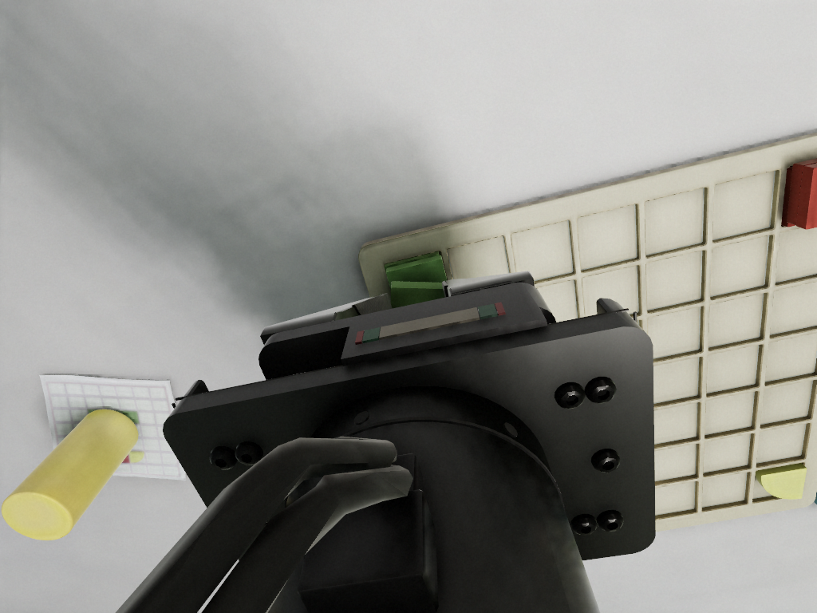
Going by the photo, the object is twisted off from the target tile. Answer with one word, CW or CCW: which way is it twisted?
CW
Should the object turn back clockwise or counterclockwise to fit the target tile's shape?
counterclockwise
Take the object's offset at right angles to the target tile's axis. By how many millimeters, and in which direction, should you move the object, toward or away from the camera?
3.1 mm toward the camera
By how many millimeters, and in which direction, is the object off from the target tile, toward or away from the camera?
3.1 mm away from the camera
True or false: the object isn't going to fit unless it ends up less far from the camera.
True
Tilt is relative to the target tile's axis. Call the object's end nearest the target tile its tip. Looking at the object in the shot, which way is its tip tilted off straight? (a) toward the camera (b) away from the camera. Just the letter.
a
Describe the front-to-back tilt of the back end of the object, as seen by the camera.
Leaning away from the camera
